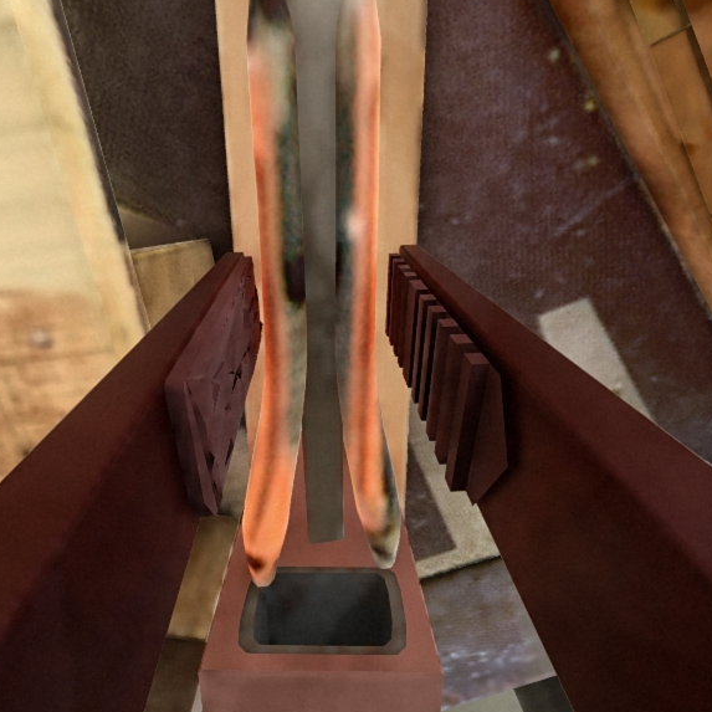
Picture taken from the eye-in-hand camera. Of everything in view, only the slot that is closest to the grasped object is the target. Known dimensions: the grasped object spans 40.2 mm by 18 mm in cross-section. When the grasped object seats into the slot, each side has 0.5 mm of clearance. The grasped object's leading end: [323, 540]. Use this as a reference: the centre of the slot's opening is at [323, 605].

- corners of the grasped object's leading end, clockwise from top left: [256, 516], [380, 502], [400, 567], [250, 588]
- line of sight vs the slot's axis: 33°
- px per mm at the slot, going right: 3.3
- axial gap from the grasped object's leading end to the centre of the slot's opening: 29.3 mm
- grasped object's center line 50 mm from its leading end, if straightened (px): [321, 372]
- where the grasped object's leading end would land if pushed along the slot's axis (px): [323, 621]
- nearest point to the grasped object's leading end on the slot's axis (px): [322, 526]

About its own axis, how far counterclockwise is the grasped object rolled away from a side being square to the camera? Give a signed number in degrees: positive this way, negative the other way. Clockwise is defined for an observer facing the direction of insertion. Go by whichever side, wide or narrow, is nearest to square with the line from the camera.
6

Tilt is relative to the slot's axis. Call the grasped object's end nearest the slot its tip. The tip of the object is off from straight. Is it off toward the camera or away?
away

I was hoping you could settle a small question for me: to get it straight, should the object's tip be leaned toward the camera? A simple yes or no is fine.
Yes

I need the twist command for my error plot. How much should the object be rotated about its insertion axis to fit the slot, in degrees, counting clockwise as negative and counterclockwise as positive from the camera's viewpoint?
-7°

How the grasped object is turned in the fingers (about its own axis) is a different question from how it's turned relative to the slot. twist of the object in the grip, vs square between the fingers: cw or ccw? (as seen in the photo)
ccw

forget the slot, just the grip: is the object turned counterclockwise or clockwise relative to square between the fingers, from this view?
counterclockwise

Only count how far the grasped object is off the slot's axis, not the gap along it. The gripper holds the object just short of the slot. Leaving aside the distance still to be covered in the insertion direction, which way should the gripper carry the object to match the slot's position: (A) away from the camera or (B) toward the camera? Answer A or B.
A

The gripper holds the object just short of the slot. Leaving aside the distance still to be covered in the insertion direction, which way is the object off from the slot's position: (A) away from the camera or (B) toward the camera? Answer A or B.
B

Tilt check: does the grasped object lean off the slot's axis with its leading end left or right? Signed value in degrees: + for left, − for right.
0
